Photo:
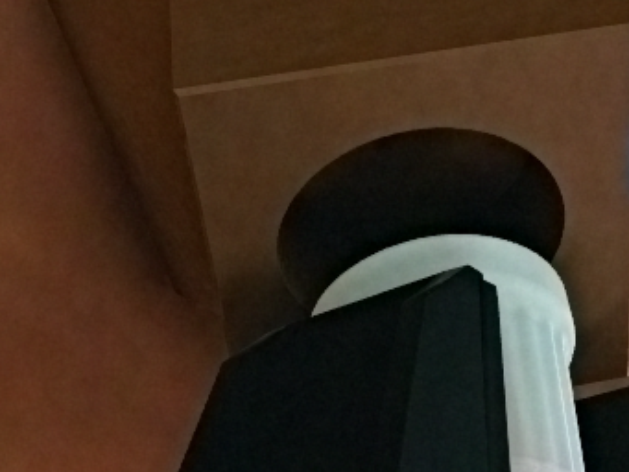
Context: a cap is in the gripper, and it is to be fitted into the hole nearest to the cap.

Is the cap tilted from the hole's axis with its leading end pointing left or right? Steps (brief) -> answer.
Leading end at [437, 314]
10 mm back along its center line: [452, 400]
If it were straight, that would be at [454, 394]
The difference has a component of 3.2 px left
At about 10.65 px/mm, that's 3.2 / 10.65 = 0.3 mm
Its back end leans asin(0.3 / 10) = 2° that way, so its leading end points right
Answer: right
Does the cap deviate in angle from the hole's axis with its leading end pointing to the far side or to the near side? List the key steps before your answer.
Leading end at [437, 314]
10 mm back along its center line: [452, 400]
If it were straight, that would be at [454, 394]
The difference has a component of 4.9 px to the far side
At about 6.74 px/mm, that's 4.9 / 6.74 = 0.7 mm
Its back end leans asin(0.7 / 10) = 4° that way, so its leading end points to the near side
Answer: near side
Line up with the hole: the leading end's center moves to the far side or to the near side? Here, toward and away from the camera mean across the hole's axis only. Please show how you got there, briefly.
Leading end at [437, 314], hole at [423, 238]
Gap along the axis ≈ 4.6 mm
Pushed straight in, it lands at [429, 281]
Its miss has a component of 42.6 px to the far side
Scale that way ≈ 6.88 px/mm
Offset = 42.6 / 6.88 = 6.2 mm
Answer: near side
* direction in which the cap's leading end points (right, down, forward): [-0.17, -0.65, 0.74]
